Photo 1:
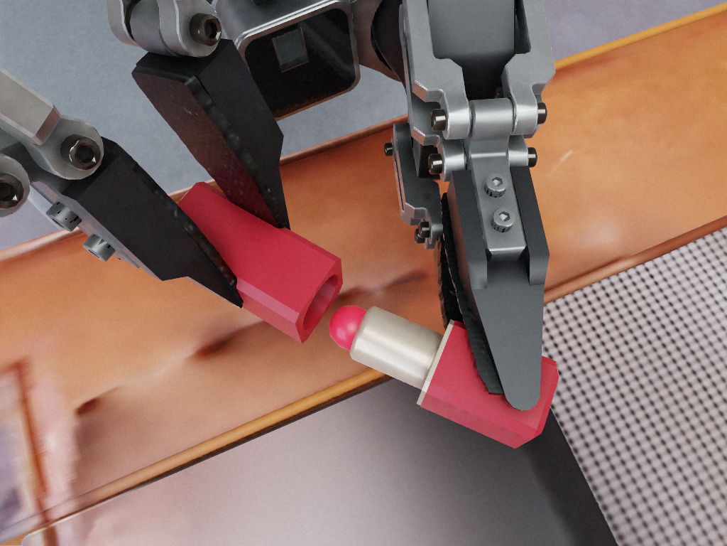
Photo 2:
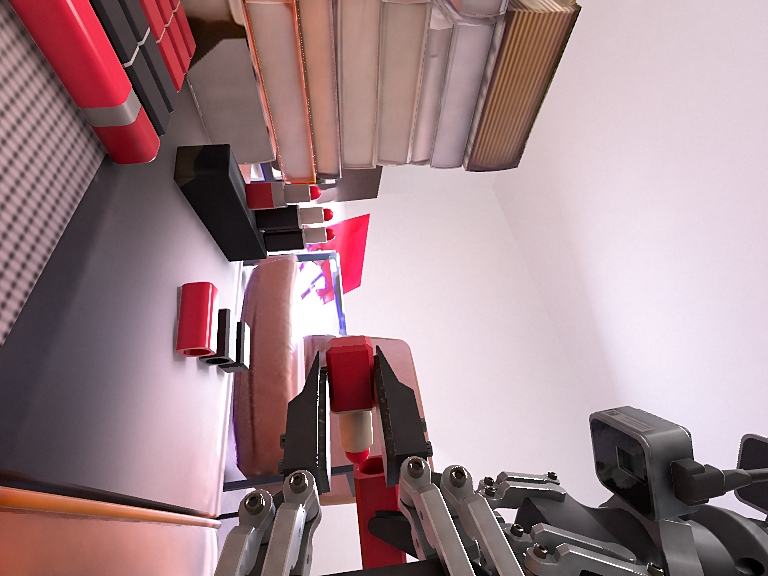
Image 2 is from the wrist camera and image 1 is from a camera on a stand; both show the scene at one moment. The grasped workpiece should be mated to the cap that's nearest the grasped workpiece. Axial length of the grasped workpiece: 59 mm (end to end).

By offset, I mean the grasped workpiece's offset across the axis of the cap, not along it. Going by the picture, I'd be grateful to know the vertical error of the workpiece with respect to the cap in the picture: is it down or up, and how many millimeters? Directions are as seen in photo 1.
Down, 2 mm
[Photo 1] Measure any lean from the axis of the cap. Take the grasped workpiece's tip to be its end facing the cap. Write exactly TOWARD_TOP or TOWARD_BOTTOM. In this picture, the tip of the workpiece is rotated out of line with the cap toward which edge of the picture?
TOWARD_BOTTOM
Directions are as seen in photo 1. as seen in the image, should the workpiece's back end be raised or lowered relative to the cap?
it should be lowered.
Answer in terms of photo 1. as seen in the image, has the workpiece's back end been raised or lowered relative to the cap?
it's been raised.
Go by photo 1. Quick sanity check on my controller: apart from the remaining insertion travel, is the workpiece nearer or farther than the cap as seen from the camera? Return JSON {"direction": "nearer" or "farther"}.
{"direction": "farther"}
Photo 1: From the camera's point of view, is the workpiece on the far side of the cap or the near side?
The far side
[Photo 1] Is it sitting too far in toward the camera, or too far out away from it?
Too far out away from it
